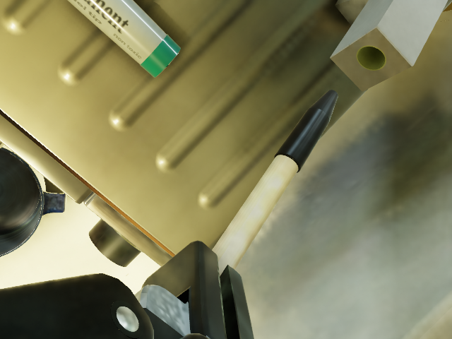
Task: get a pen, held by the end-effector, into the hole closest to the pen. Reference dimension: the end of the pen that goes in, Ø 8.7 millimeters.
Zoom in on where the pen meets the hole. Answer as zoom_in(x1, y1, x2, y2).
zoom_in(250, 10, 420, 180)
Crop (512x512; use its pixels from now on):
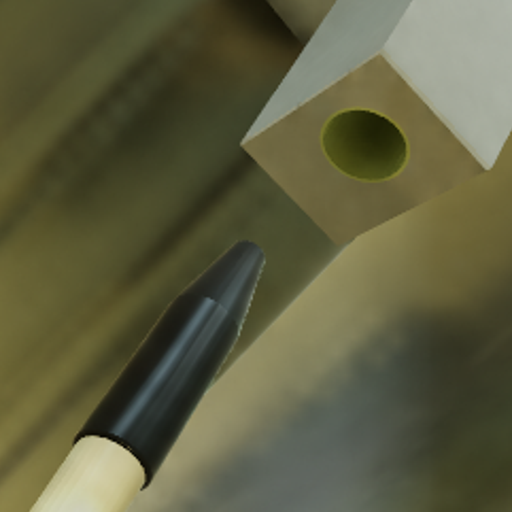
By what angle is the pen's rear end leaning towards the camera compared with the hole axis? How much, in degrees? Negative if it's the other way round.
1
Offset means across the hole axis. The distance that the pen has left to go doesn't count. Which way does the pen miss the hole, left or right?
left
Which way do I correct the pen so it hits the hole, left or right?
right
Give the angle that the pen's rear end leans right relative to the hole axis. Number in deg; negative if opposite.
-1
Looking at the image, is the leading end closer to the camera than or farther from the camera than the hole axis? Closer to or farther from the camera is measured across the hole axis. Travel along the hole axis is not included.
farther
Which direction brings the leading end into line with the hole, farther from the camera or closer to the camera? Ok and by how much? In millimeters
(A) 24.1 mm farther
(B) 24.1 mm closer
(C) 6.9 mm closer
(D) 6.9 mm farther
C
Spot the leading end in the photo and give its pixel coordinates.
(249,252)
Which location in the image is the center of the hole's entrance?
(364,145)
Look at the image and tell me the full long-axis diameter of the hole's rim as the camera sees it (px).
86 px
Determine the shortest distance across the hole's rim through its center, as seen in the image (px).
66 px
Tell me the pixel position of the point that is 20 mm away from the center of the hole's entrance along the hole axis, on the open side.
(294,261)
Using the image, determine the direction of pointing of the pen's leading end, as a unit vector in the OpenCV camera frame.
[0.54, -0.72, 0.44]
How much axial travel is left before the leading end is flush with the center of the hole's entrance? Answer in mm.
15.9 mm
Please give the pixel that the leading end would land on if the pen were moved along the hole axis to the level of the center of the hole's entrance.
(304,165)
